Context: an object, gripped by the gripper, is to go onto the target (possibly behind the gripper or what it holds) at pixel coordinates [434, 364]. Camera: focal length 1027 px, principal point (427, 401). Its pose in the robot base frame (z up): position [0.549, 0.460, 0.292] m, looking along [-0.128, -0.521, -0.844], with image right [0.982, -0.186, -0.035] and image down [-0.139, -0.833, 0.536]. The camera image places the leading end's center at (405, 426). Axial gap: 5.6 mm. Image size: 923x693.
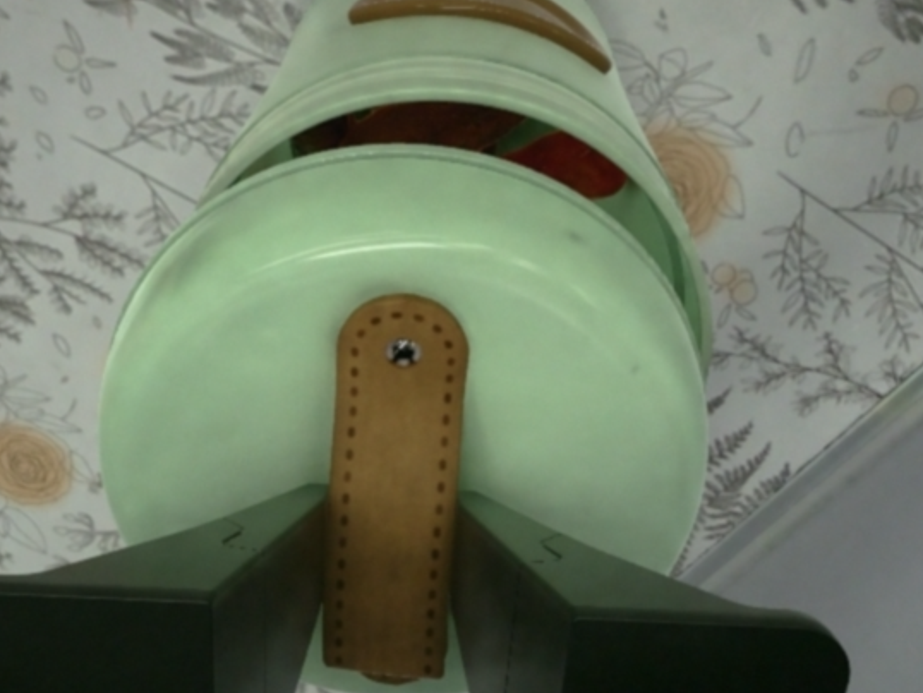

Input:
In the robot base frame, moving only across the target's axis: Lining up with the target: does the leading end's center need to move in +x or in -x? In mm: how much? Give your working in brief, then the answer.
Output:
Move right ≈ 4.7 mm, along [0.97, -0.25, 0.00]
Move away from the camera ≈ -11.1 mm, along [-0.25, -0.97, 0.00]
x: 4.7 × 0.97 + -11.1 × -0.25 = 7.3 mm
Final answer: +x, 7.3 mm
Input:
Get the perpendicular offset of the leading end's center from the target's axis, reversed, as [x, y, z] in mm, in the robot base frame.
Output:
[7.4, 9.6, 0.0]
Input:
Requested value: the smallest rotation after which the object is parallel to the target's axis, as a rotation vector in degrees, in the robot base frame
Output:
[-1, 0, 0]
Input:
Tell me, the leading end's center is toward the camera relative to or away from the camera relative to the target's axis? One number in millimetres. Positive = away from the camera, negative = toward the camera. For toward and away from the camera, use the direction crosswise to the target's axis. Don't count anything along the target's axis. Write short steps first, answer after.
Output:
Leading end at (405, 426), target at (434, 364)
Gap along the axis ≈ 5.6 mm
Pushed straight on, it lands at (406, 410)
Its miss has a component of 48.8 px away from the camera
Scale that way ≈ 4.4 px/mm
Offset = 48.8 / 4.4 = 11.1 mm
Final answer: +11.1
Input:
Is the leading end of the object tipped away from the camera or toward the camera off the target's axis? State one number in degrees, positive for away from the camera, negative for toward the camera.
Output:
-1
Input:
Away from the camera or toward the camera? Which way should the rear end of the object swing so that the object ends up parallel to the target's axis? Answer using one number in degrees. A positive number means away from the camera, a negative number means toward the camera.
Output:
-1
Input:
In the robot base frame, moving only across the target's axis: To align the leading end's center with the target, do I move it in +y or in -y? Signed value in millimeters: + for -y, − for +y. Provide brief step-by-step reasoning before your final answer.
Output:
Move right ≈ 4.7 mm, along [0.97, -0.25, 0.00]
Move away from the camera ≈ -11.1 mm, along [-0.25, -0.97, 0.00]
y: 4.7 × -0.25 + -11.1 × -0.97 = 9.6 mm
Final answer: -9.6
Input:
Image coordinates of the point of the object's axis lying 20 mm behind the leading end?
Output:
(400, 492)
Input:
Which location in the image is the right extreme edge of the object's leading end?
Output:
(695, 446)
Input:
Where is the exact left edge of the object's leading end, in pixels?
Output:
(111, 406)
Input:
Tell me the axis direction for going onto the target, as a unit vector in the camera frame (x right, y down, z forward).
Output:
[0.03, -0.54, 0.84]
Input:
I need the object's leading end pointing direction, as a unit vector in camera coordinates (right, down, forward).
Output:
[0.02, -0.55, 0.83]
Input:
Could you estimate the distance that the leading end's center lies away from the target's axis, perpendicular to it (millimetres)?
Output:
12.1 mm
